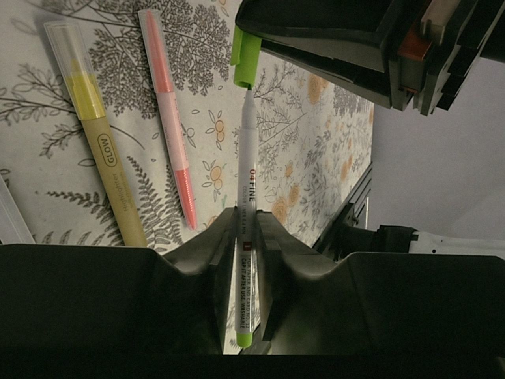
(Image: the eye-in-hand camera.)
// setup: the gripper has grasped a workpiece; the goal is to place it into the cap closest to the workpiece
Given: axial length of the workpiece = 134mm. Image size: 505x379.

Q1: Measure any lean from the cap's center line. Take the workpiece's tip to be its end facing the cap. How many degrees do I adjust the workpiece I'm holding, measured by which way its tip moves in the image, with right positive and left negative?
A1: 8°
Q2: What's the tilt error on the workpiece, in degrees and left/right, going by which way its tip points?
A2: 8° left
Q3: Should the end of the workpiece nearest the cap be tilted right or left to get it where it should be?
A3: right
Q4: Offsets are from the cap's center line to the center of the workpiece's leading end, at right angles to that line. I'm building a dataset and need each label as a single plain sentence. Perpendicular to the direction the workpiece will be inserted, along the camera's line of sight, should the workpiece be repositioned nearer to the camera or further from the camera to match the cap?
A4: It should be repositioned further from the camera.
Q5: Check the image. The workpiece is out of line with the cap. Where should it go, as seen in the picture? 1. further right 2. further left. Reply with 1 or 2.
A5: 2
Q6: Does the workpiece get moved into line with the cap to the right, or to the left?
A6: left
